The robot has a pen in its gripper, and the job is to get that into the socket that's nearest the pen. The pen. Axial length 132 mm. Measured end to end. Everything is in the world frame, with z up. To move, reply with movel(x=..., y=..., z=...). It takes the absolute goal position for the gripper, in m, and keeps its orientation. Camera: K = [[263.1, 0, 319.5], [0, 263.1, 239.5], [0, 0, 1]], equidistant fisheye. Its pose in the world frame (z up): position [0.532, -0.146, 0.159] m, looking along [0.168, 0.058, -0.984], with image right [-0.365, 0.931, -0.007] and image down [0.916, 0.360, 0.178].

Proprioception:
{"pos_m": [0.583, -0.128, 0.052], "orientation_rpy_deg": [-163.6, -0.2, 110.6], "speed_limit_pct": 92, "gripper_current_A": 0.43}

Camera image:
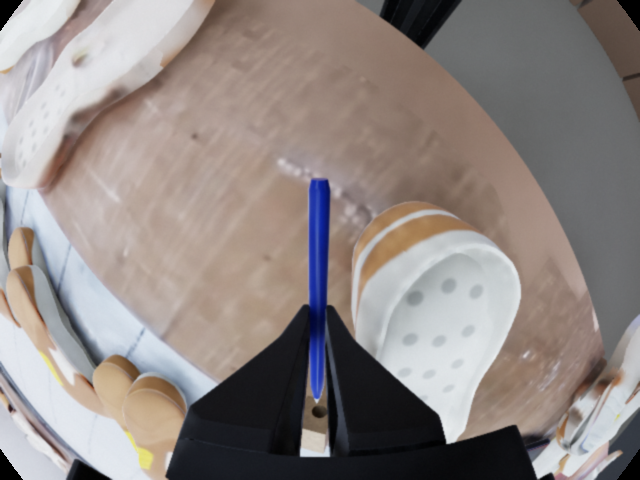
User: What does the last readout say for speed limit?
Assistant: 92%
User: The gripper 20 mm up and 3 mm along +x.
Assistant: movel(x=0.586, y=-0.128, z=0.072)
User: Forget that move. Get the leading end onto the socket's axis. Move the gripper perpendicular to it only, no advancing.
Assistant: movel(x=0.583, y=-0.126, z=0.053)
